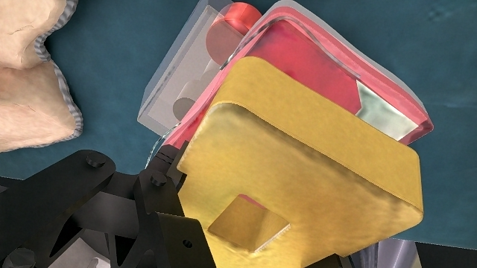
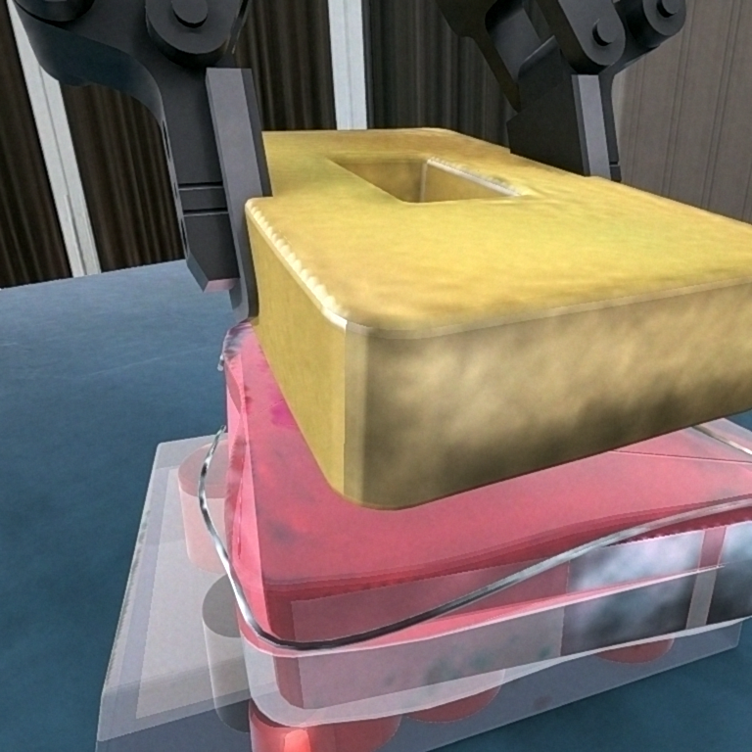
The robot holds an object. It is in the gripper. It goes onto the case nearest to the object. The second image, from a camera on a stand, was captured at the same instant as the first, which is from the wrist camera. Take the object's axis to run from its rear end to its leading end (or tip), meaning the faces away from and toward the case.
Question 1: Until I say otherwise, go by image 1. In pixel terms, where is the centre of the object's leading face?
(260, 180)

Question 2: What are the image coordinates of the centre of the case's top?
(263, 159)

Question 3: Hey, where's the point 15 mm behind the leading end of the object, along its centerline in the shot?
(251, 209)

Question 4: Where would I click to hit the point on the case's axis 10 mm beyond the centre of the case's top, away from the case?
(260, 172)

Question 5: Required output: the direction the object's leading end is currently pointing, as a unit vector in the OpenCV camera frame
[0.29, -0.69, 0.67]

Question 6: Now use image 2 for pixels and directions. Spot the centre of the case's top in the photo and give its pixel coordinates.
(414, 367)

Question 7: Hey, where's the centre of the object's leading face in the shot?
(412, 295)

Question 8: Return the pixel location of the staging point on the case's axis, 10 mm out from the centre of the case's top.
(413, 324)

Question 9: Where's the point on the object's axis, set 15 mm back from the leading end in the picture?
(417, 225)

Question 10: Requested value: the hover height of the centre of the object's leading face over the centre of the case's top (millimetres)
16

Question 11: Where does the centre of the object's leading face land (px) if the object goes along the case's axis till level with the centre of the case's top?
(413, 366)

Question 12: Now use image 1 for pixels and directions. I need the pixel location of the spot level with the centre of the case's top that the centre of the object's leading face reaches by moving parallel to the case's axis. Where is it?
(265, 158)

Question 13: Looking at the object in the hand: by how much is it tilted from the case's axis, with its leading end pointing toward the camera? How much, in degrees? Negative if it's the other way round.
12

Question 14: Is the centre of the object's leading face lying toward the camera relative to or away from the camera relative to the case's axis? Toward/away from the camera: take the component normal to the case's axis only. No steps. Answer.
Toward

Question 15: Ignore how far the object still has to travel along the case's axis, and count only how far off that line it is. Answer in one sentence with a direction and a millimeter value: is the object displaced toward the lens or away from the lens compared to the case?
It is displaced 1 mm toward the lens.

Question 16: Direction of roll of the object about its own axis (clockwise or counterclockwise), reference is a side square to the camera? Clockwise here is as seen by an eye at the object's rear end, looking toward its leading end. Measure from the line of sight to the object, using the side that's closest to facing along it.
Clockwise

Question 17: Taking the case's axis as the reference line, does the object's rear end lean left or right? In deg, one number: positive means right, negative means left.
-5

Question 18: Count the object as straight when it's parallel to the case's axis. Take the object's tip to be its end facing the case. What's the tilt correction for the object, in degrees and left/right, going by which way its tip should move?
5° left

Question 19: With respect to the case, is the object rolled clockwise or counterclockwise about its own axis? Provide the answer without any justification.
Counterclockwise

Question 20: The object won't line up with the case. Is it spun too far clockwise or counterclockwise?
It's spun 8° too far counterclockwise.

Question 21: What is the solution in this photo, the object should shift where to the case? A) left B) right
A

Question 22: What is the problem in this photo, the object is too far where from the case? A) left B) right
B
